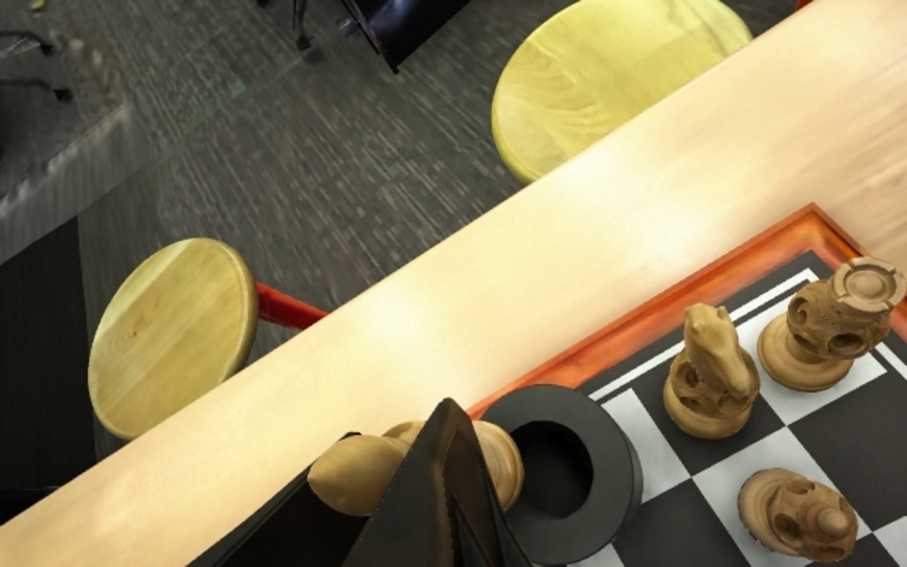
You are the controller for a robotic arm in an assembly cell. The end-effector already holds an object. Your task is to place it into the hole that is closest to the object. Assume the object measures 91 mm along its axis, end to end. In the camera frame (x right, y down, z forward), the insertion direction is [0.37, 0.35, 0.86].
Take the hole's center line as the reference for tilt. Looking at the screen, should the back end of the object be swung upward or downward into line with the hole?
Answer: upward

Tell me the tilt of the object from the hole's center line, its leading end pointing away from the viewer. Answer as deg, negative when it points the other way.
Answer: 1.6

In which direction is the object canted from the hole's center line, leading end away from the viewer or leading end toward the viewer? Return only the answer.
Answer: away

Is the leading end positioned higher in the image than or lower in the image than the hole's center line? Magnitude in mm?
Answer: lower, 3.2 mm

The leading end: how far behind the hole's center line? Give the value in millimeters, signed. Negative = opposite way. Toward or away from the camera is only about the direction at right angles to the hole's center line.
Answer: 18.0

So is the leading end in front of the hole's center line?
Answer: no

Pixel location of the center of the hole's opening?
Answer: [543, 469]

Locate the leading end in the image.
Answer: [477, 469]

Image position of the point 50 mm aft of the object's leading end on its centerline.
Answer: [410, 476]

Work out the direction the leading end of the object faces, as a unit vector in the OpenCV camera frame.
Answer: [0.35, 0.29, 0.89]

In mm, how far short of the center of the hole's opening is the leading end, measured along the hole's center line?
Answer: Hard to tell when looking along the axis: probably 0 to 19 mm. A look from the side would help.

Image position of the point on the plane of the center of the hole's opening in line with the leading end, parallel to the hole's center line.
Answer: [490, 471]

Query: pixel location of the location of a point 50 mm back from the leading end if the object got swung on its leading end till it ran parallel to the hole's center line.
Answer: [407, 460]
